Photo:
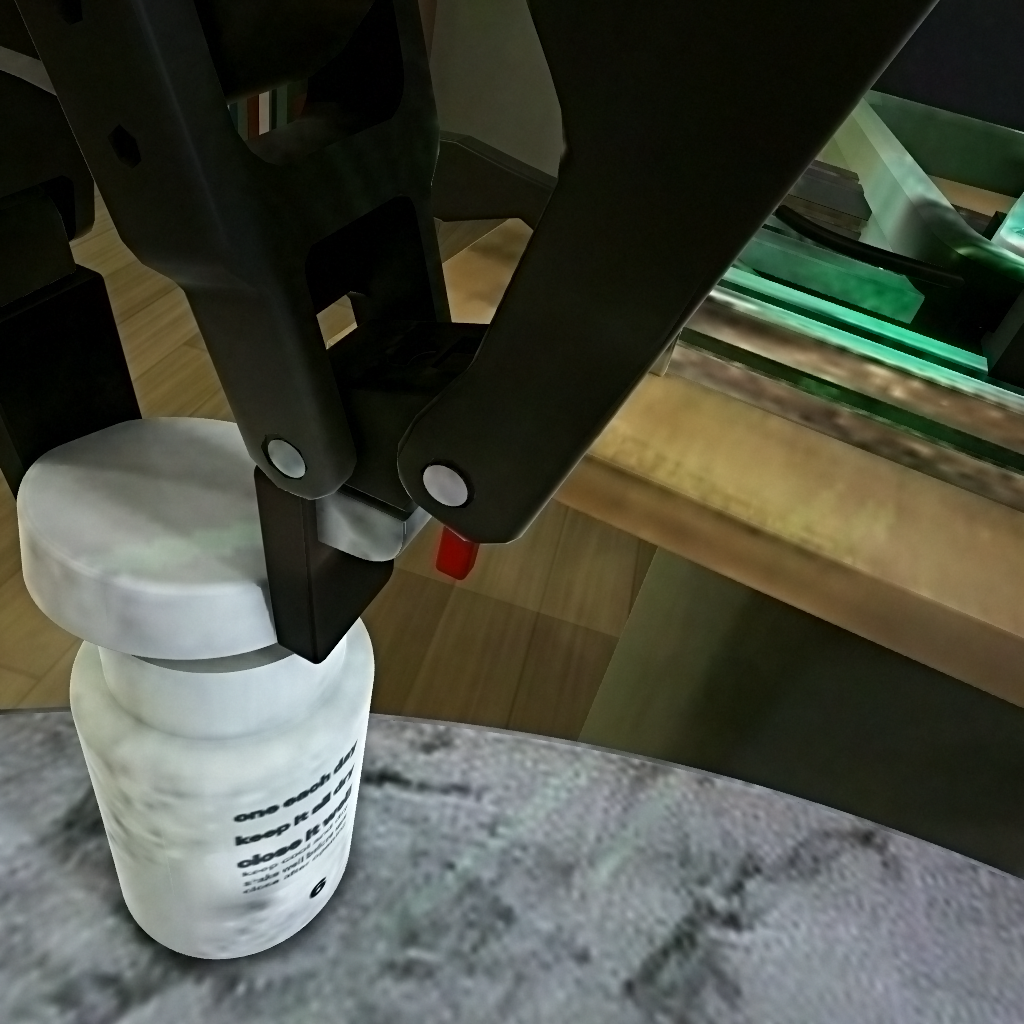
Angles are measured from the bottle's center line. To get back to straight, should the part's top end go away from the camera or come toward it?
Toward

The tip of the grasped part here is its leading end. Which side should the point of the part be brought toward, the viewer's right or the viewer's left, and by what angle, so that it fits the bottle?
The viewer's right, 6°

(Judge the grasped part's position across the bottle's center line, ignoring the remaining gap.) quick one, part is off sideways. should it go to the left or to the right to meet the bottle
to the right

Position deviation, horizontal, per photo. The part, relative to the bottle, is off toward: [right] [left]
Left

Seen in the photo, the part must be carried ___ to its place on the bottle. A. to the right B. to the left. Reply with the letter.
A
